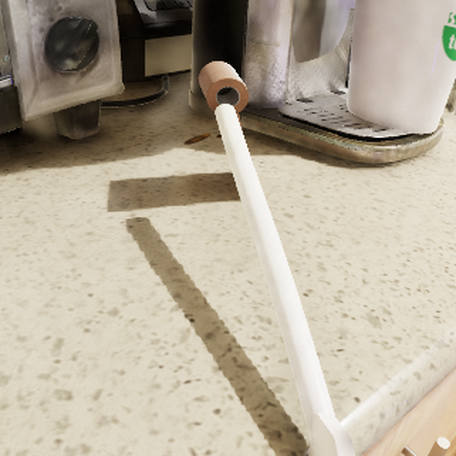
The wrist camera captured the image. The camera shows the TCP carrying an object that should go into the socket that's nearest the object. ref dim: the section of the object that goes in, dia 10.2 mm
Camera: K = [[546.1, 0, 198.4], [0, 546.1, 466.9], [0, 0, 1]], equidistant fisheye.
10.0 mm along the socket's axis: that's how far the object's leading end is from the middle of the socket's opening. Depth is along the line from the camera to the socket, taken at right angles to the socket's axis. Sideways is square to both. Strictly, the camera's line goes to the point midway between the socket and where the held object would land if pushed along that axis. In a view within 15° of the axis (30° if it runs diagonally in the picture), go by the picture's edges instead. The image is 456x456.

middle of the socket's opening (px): (228, 97)
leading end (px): (224, 110)
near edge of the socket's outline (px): (223, 88)
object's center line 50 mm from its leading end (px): (241, 171)
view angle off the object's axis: 36 deg
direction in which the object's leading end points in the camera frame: [-0.12, -0.94, 0.31]
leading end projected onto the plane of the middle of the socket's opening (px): (221, 104)
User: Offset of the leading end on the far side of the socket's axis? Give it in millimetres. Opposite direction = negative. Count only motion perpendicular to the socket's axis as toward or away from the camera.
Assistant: 2.5
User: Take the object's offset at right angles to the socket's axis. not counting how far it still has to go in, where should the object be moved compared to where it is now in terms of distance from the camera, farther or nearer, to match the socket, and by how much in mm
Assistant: nearer, 2.5 mm
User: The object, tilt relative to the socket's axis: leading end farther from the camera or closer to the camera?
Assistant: closer
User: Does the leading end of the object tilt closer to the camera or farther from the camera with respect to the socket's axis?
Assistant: closer
